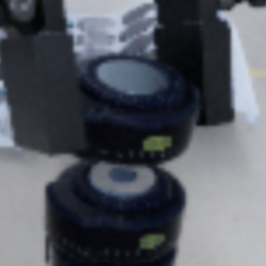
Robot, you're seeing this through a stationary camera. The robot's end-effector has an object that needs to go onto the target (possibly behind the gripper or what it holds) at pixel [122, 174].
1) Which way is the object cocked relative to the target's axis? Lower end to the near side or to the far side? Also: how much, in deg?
far side, 5 deg

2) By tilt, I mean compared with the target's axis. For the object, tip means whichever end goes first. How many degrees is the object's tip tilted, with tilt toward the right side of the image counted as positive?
-2°

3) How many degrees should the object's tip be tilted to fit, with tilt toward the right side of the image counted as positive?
2°

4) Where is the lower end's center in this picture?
[119, 128]

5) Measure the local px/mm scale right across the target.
4.6

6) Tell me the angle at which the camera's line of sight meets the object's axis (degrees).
59 deg

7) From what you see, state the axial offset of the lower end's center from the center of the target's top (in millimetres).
10.7 mm

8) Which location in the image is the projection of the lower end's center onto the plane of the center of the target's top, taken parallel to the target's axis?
[115, 172]
